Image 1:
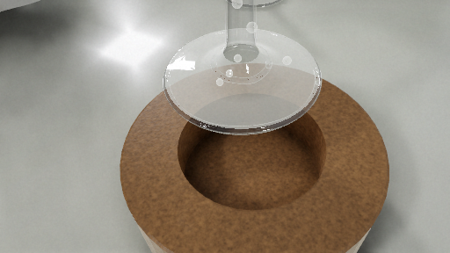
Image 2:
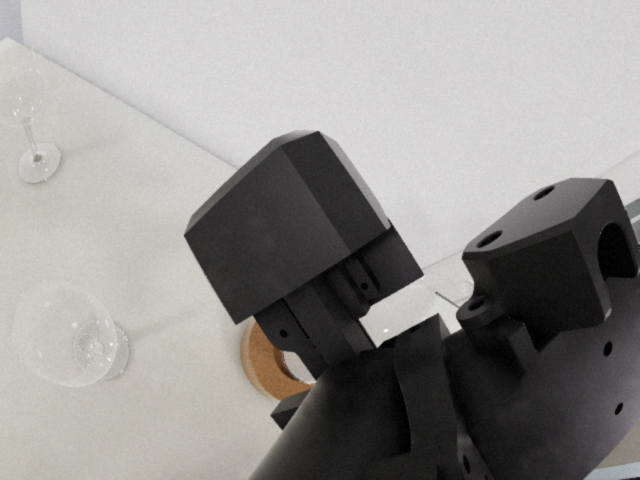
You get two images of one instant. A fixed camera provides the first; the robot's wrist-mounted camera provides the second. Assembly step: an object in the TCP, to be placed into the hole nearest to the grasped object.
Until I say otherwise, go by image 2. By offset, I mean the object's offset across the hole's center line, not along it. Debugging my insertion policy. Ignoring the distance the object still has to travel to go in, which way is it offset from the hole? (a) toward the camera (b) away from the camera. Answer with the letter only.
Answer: a

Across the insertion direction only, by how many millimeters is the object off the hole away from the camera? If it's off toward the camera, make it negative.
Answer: -7.3 mm

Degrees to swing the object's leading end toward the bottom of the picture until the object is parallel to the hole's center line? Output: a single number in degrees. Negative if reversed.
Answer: 0
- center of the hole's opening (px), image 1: (250, 143)
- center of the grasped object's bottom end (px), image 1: (241, 77)
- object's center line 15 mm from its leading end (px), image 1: (241, 42)
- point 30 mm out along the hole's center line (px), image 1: (251, 88)
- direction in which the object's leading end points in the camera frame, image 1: [0.04, 0.67, 0.74]
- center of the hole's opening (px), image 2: (303, 350)
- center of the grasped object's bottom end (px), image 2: (311, 352)
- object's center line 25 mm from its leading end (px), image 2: (326, 349)
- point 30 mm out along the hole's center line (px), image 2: (318, 347)
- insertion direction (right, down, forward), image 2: [-0.50, 0.39, 0.77]
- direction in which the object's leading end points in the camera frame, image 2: [-0.49, 0.40, 0.77]
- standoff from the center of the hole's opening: 28.9 mm
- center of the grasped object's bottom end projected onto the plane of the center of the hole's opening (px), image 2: (296, 354)
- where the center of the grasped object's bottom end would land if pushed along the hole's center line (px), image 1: (242, 130)
